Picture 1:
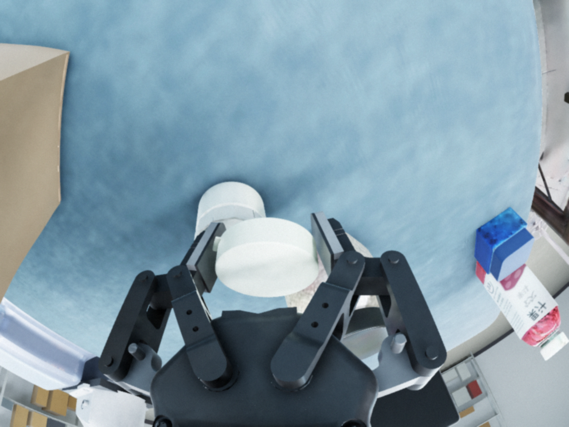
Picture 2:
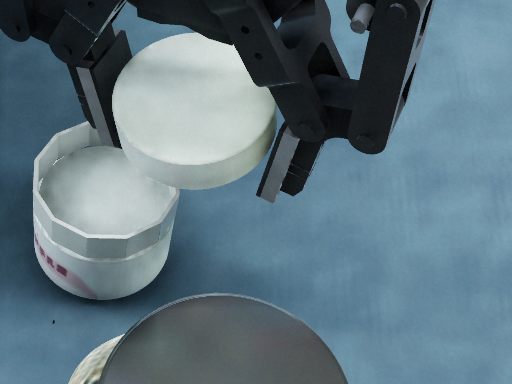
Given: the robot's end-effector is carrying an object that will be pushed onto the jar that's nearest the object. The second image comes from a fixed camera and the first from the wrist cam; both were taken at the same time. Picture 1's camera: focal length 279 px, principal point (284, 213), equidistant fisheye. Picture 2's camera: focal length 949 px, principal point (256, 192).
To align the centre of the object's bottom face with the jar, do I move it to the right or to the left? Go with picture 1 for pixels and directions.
left
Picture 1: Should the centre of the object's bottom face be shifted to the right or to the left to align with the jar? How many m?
left, 0.0207 m
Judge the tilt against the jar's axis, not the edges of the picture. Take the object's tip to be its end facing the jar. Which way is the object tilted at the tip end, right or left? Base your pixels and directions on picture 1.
Right
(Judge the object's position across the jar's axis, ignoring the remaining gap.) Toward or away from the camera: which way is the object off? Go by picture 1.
Toward the camera
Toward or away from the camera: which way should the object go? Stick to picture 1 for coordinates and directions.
Away from the camera
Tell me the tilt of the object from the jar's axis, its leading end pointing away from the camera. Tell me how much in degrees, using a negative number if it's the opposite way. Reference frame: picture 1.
-8.9
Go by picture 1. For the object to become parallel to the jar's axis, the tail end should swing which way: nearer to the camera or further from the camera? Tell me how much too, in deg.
nearer, 8.9°
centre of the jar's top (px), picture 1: (232, 248)
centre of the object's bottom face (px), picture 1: (267, 249)
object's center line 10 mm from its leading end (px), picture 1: (267, 265)
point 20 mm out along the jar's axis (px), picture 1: (233, 270)
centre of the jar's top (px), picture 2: (107, 177)
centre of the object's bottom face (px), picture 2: (197, 123)
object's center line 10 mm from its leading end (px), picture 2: (195, 105)
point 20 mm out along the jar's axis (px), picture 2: (109, 142)
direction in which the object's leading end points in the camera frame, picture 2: [0.02, 0.53, 0.85]
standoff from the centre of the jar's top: 0.0259 m
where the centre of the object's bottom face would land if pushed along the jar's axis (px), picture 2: (189, 168)
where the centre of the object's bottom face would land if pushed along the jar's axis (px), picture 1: (262, 220)
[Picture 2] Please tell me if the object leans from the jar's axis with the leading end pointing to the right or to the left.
right
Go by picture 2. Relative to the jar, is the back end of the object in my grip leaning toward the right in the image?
No
